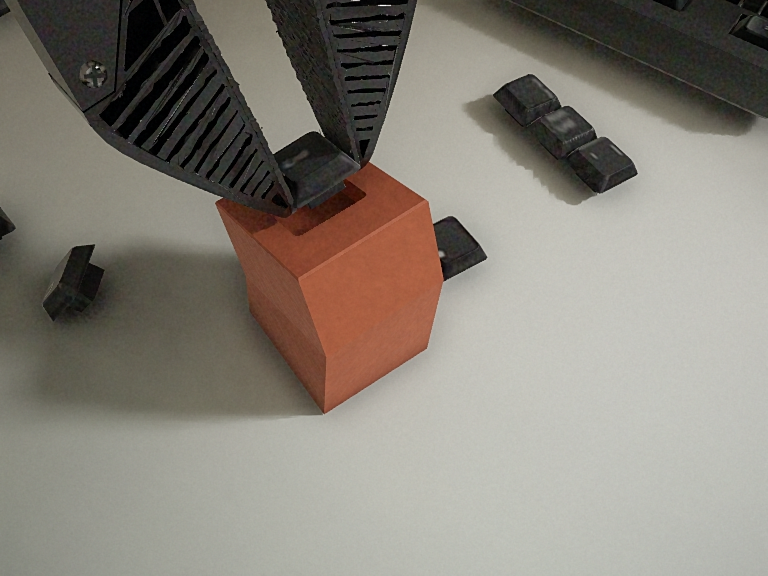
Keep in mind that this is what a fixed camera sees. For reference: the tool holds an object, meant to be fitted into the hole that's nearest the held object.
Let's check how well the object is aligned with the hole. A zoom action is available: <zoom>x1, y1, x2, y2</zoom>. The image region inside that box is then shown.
<zoom>190, 90, 400, 300</zoom>
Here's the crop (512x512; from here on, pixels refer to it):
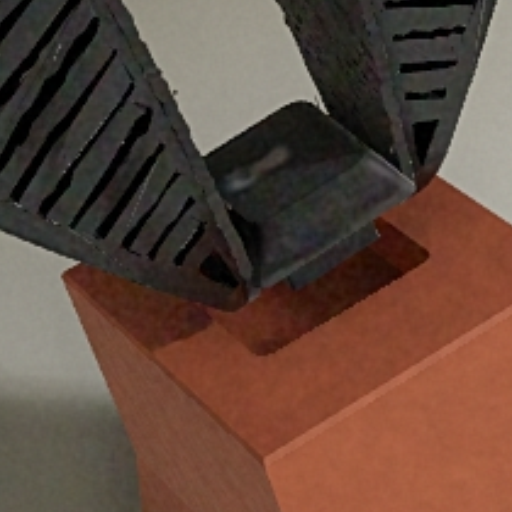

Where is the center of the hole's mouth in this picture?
[294, 263]

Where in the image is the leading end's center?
[312, 241]

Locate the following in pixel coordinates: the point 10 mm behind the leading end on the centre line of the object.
[278, 161]

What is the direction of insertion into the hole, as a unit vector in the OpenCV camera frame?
[0.19, 0.71, 0.68]

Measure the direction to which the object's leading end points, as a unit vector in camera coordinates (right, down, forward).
[0.26, 0.65, 0.71]

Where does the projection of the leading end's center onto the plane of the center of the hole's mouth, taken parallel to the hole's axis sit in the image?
[316, 253]

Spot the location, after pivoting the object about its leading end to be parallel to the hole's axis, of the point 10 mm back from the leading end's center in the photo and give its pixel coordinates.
[286, 156]

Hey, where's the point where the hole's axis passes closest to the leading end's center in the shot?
[291, 252]

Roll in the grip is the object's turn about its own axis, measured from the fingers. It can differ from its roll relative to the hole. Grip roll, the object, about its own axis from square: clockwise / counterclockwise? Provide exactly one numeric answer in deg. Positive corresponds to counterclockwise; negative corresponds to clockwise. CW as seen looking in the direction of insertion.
-1

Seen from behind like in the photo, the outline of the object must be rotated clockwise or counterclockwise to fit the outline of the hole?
counterclockwise

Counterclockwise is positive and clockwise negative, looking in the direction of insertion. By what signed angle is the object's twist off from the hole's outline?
-3°

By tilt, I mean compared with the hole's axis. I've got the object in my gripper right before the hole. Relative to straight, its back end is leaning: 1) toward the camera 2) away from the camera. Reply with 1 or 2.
1

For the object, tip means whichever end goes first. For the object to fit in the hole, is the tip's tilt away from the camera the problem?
Yes

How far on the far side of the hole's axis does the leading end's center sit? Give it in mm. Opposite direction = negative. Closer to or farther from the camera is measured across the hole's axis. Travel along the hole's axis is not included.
0.6

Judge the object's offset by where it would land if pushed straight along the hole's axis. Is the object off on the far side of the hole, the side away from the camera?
Yes

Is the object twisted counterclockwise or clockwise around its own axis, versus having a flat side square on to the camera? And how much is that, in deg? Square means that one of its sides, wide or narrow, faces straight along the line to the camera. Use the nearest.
16° counterclockwise
